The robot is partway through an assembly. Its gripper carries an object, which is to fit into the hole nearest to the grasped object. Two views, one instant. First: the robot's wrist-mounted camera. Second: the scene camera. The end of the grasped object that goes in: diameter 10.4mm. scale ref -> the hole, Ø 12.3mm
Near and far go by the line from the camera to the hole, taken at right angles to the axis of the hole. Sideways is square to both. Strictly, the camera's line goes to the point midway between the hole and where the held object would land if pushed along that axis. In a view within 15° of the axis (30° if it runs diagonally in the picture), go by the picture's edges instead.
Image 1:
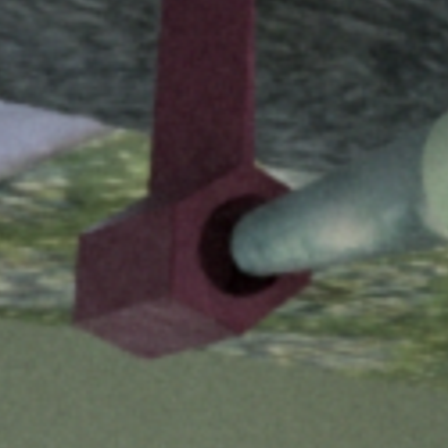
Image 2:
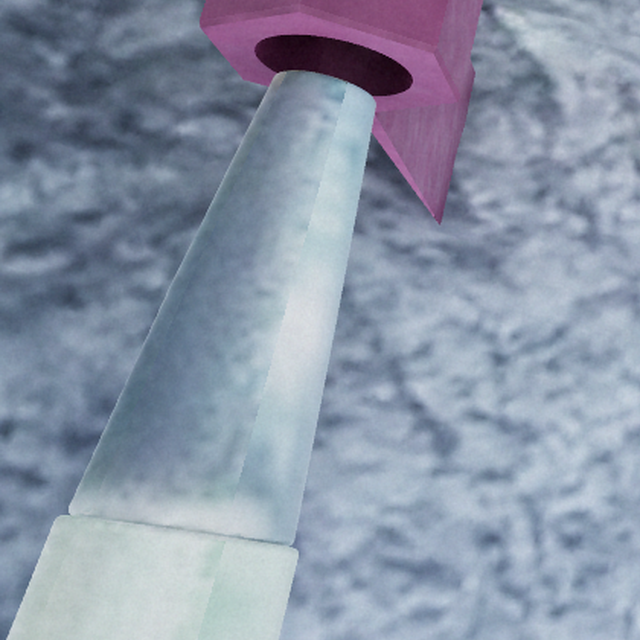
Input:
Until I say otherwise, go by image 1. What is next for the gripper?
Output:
Tilt the object's back end 4° toward the viewer, pivoting on its leading end. Then push it straight in.
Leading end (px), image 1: [258, 242]
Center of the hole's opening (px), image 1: [246, 244]
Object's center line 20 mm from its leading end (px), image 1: [379, 205]
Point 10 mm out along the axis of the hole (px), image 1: [300, 228]
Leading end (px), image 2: [327, 88]
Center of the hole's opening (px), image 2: [335, 67]
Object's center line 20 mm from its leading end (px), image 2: [243, 322]
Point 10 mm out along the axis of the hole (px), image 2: [304, 178]
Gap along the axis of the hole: 2 mm
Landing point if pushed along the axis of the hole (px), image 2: [333, 66]
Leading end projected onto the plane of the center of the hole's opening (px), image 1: [247, 246]

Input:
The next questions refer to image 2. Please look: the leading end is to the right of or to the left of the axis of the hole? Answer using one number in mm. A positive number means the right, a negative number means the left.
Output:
0
